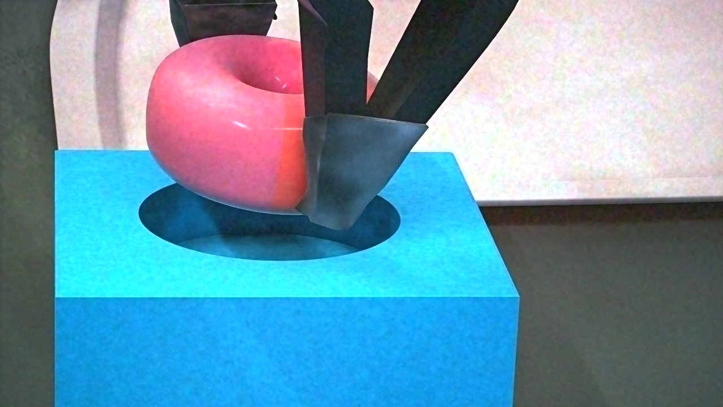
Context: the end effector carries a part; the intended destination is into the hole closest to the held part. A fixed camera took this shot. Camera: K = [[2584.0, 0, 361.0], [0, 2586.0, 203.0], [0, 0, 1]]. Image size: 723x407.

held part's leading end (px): (261, 172)
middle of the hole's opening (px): (269, 214)
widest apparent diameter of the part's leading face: 216 px
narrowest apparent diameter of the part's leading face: 86 px
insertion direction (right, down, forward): [-0.04, 0.94, 0.33]
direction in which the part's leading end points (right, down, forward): [-0.17, 0.90, 0.40]
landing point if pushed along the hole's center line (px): (260, 211)
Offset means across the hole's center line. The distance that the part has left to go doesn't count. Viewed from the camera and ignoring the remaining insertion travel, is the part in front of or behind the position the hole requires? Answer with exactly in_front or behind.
behind
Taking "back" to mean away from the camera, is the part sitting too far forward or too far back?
too far back
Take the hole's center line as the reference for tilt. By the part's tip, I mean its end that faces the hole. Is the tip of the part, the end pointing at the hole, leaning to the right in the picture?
No
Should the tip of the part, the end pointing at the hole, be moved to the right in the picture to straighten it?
Yes
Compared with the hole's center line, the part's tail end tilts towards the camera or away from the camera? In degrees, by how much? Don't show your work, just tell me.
5° towards
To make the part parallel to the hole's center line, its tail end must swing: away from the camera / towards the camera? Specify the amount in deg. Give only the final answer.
5° away
